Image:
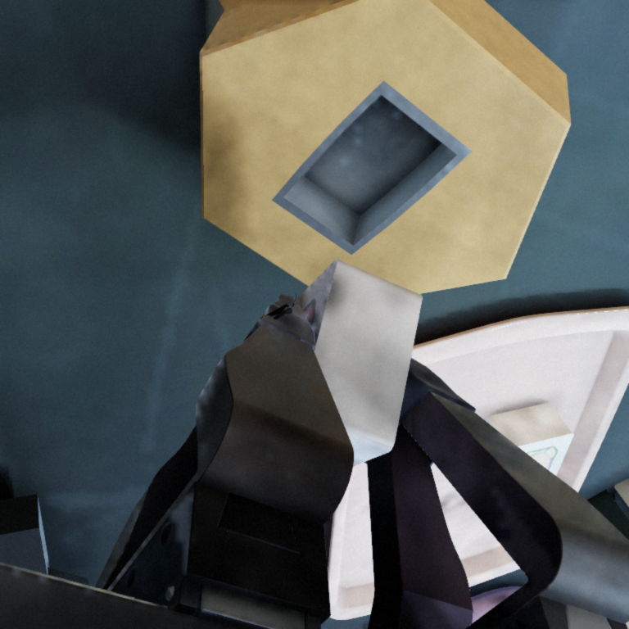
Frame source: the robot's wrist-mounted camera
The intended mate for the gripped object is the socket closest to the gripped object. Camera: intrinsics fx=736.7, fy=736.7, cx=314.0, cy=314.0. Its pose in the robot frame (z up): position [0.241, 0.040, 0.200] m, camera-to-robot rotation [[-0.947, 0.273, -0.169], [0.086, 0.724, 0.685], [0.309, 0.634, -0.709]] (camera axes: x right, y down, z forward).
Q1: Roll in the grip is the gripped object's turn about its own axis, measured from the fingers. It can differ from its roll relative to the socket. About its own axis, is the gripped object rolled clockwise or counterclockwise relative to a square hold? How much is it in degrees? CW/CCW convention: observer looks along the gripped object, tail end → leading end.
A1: Counterclockwise, 6.9°
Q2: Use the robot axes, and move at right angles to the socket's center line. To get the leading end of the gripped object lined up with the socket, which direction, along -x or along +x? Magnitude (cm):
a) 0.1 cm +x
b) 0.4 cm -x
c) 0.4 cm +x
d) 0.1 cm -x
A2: d
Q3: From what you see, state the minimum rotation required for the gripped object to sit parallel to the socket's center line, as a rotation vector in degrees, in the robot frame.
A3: [13, -5, -7]
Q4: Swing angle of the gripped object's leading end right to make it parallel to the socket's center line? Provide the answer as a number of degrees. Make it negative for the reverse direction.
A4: -1.4
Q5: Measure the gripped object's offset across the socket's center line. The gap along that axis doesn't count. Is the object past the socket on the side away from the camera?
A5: Yes
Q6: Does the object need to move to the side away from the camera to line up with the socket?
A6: No
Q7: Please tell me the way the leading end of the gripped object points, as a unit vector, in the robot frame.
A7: [-0.53, -0.31, -0.79]
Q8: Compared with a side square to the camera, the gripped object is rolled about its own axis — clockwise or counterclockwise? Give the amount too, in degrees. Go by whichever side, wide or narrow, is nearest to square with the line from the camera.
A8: Clockwise, 18.2°
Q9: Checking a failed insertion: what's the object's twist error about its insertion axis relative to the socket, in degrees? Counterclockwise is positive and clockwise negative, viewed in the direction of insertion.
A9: 10.3°
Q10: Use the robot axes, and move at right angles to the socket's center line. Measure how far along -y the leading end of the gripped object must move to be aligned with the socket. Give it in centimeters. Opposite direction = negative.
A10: 2.0
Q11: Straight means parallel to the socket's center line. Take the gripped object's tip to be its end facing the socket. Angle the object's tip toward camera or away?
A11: away
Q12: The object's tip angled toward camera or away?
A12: toward
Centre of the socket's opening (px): (365, 177)
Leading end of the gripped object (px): (347, 304)
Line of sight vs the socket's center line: 36.8°
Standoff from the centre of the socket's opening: 2.3 cm
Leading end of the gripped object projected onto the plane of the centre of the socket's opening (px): (360, 241)
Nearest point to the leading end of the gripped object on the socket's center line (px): (351, 240)
